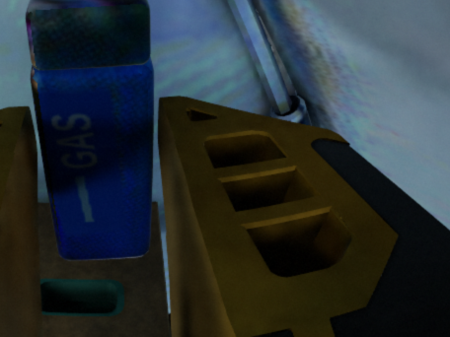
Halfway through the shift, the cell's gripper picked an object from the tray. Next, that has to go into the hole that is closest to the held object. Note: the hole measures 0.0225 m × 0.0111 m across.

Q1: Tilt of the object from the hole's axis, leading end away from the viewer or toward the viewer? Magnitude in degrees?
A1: 0°
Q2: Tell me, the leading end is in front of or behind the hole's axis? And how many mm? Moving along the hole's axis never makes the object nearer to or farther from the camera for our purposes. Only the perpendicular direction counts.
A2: 2.1 mm in front
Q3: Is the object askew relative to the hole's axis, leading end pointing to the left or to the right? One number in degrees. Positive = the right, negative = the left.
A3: +1
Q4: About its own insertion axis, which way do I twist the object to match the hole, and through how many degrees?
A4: Clockwise, through 2 degrees.
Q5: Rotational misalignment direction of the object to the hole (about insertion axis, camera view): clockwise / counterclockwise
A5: counterclockwise
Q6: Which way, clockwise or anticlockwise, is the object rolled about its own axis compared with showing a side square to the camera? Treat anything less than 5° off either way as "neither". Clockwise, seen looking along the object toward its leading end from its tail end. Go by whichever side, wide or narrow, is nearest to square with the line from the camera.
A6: neither
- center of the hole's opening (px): (76, 297)
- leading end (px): (103, 247)
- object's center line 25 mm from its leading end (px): (99, 179)
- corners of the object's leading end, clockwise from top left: (61, 234), (145, 230), (148, 259), (60, 264)
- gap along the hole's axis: 27.7 mm
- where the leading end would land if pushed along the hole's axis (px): (105, 301)
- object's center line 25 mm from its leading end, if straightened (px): (102, 179)
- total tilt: 1°
